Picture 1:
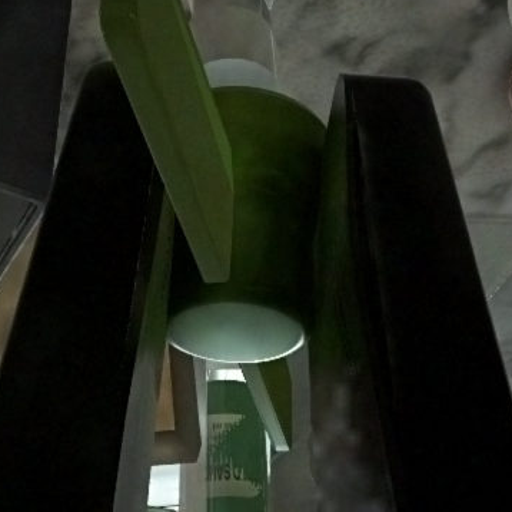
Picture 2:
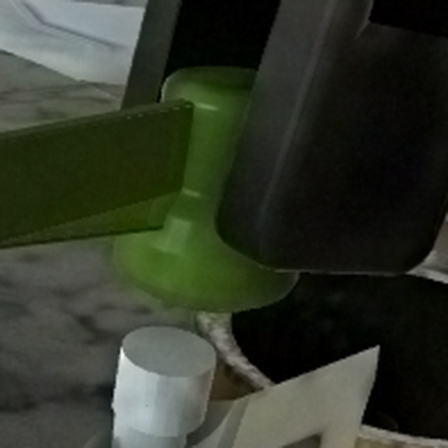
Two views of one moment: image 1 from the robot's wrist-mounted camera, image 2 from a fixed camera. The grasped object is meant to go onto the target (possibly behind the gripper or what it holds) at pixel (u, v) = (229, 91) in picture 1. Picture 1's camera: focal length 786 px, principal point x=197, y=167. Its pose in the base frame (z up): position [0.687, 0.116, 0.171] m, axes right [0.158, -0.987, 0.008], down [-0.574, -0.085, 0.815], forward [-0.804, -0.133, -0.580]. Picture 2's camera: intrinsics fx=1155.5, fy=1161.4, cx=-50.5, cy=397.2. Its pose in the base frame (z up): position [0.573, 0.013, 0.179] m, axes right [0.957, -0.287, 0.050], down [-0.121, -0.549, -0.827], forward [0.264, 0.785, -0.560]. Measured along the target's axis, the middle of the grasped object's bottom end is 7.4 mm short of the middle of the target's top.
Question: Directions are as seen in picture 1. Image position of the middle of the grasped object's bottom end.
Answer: x=238, y=136

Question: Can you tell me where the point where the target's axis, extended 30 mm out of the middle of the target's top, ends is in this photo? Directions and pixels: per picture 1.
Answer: x=241, y=373

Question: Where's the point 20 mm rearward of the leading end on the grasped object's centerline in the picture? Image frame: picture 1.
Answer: x=230, y=329

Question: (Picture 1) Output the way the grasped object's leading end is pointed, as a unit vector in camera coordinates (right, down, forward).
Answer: [0.06, -0.79, 0.61]

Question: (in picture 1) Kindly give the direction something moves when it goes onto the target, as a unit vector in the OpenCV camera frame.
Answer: [-0.01, -0.81, 0.58]

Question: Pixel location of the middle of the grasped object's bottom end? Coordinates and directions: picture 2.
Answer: x=200, y=285

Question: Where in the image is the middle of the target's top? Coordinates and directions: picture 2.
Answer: x=169, y=350

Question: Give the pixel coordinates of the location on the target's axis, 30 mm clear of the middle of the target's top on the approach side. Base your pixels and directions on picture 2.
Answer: x=221, y=61

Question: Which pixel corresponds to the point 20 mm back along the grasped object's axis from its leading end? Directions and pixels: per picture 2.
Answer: x=235, y=84

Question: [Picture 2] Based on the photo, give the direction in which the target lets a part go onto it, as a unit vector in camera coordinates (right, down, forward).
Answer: [-0.05, 0.83, 0.56]

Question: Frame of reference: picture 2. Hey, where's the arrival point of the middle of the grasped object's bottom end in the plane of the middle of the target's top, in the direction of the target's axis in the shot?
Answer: x=188, y=349

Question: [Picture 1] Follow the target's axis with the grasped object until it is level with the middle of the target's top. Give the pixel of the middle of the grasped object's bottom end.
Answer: x=235, y=77

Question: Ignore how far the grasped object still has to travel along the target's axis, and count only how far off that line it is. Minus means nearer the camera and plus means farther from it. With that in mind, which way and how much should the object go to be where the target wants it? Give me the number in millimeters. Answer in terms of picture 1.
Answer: +2.0 mm

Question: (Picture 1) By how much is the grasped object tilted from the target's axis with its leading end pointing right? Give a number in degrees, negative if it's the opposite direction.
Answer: +4

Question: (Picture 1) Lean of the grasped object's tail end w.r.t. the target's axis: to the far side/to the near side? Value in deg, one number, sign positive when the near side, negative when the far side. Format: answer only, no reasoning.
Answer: +2

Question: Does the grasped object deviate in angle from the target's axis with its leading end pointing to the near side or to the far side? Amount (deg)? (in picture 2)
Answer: near side, 5°
